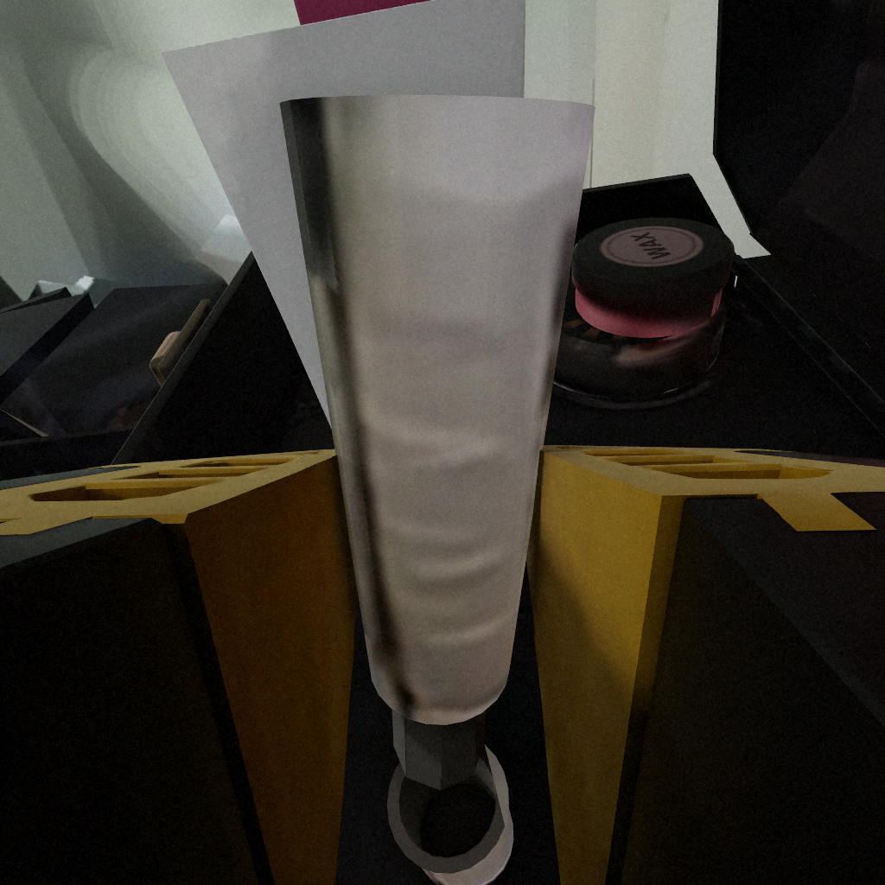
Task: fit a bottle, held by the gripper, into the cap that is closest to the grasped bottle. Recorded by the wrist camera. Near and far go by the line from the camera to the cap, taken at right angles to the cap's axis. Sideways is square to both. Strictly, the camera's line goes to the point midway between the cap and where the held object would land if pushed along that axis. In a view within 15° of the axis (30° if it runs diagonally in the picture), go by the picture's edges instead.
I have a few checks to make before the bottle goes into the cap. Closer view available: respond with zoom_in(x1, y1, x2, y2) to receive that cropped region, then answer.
zoom_in(180, 395, 670, 885)
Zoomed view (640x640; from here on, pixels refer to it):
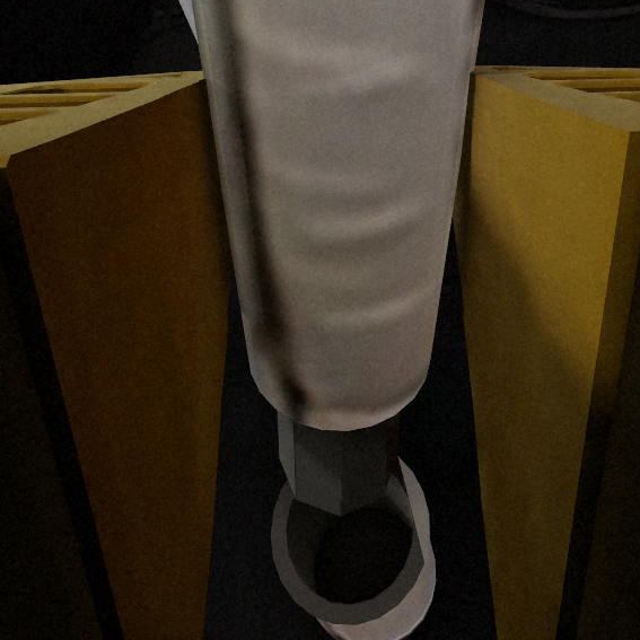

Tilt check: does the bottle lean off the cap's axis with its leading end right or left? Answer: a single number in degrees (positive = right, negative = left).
-13.4

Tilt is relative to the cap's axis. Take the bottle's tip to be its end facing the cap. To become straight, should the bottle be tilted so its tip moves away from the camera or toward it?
It should be tilted so its tip moves away from the camera.

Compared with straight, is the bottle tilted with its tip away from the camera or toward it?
It's tilted with its tip toward the camera.

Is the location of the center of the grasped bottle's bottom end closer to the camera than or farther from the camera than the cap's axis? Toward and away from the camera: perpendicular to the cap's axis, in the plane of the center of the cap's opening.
farther

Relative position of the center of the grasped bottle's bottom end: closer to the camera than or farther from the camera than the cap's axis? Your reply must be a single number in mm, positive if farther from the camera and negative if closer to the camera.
+6.8

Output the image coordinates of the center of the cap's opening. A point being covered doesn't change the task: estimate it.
[349, 525]

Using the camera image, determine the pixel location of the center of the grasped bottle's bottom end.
[338, 456]

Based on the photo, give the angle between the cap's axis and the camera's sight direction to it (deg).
17.7°

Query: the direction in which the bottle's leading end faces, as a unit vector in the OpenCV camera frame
[0.00, 0.88, 0.47]

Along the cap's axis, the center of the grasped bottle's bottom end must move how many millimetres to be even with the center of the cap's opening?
6.5 mm

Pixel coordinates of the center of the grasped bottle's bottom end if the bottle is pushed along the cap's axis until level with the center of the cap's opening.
[344, 473]
